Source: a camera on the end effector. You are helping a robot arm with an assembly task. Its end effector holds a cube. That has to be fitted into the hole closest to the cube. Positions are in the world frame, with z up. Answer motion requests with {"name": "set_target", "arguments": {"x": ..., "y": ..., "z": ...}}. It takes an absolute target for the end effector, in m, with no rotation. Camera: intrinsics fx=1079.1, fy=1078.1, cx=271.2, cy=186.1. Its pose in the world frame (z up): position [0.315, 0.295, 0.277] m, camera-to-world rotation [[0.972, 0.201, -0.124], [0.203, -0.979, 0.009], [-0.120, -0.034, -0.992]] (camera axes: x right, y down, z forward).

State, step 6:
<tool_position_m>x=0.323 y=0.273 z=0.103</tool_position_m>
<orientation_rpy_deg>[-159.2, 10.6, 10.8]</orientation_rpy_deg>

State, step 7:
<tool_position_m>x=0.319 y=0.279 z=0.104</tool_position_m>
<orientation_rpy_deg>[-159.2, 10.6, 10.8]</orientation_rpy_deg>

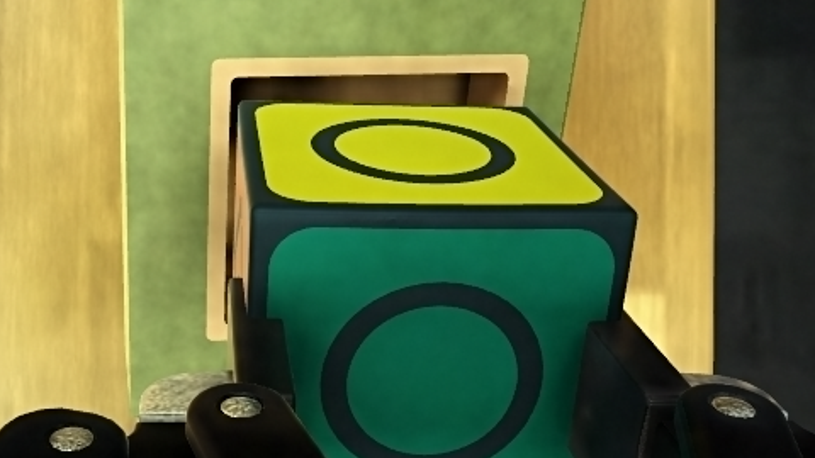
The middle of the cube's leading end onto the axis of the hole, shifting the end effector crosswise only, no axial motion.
{"name": "set_target", "arguments": {"x": 0.322, "y": 0.277, "z": 0.102}}
